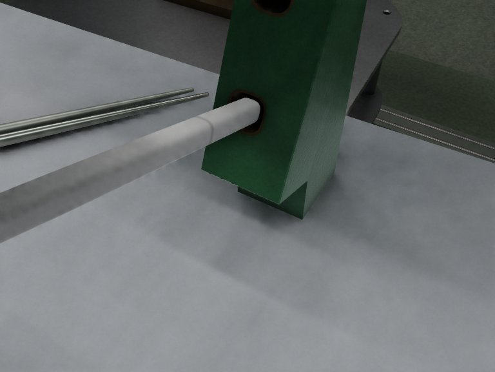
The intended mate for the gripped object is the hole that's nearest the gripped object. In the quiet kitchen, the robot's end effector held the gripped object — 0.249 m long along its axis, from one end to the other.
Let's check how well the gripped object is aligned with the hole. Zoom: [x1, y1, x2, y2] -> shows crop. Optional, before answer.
[190, 50, 320, 180]
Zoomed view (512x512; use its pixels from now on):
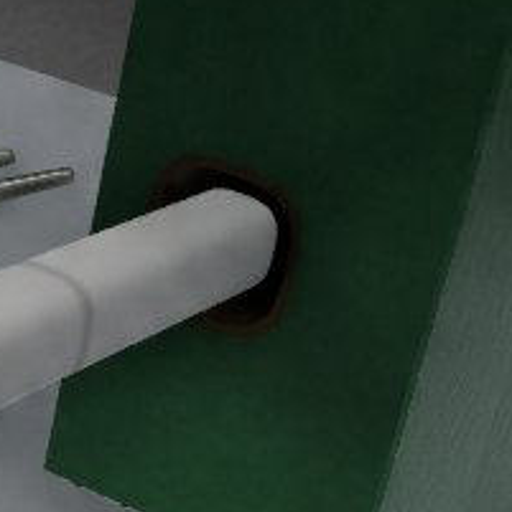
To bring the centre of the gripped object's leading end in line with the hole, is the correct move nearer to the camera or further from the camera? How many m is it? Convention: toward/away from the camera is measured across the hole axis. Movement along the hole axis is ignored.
Further, 0.0042 m
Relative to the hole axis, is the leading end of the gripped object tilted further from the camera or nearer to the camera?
Nearer
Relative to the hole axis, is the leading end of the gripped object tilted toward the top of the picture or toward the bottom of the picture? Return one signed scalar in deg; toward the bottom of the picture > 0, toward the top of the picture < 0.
-1
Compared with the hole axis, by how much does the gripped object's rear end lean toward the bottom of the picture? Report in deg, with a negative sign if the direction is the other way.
1
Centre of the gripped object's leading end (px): (238, 235)
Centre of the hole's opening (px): (218, 247)
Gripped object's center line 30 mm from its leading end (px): (10, 333)
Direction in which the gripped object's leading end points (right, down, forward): [0.48, -0.33, 0.81]
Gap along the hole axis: 0.0038 m
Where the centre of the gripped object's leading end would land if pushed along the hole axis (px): (261, 226)
